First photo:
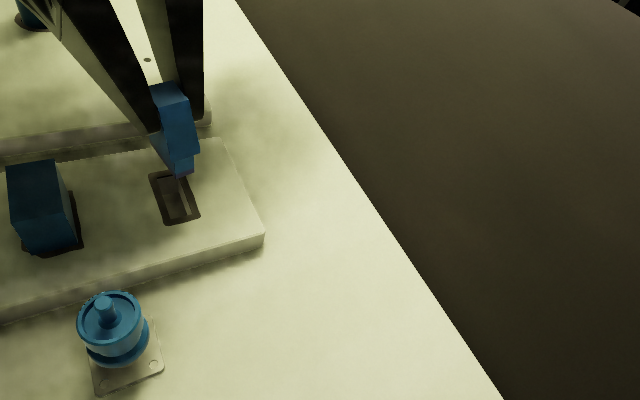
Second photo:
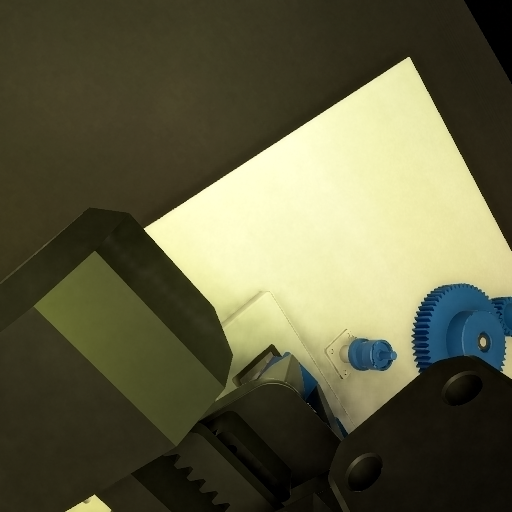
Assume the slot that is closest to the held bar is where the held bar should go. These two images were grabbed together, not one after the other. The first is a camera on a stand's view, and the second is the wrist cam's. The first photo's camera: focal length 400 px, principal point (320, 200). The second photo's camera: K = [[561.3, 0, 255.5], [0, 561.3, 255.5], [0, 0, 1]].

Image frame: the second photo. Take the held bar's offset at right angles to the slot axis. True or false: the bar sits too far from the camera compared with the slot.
False
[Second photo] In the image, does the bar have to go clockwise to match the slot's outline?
Yes.
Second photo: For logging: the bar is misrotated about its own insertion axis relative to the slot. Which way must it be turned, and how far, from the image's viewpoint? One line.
clockwise 12 degrees
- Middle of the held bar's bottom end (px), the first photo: (171, 157)
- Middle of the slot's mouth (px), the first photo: (174, 195)
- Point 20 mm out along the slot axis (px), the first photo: (170, 154)
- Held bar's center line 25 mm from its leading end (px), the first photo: (165, 96)
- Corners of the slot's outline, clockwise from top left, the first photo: (155, 177), (177, 173), (193, 213), (170, 219)
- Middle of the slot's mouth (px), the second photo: (260, 372)
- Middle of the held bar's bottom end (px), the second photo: (265, 379)
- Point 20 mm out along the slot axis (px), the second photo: (286, 374)
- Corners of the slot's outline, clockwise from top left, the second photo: (239, 379), (271, 350), (280, 364), (248, 394)
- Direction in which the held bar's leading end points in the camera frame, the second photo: [-0.50, 0.12, 0.86]
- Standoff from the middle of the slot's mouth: 0.013 m
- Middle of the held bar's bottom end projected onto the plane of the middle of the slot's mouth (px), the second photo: (249, 377)
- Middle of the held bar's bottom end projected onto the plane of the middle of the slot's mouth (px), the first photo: (174, 182)
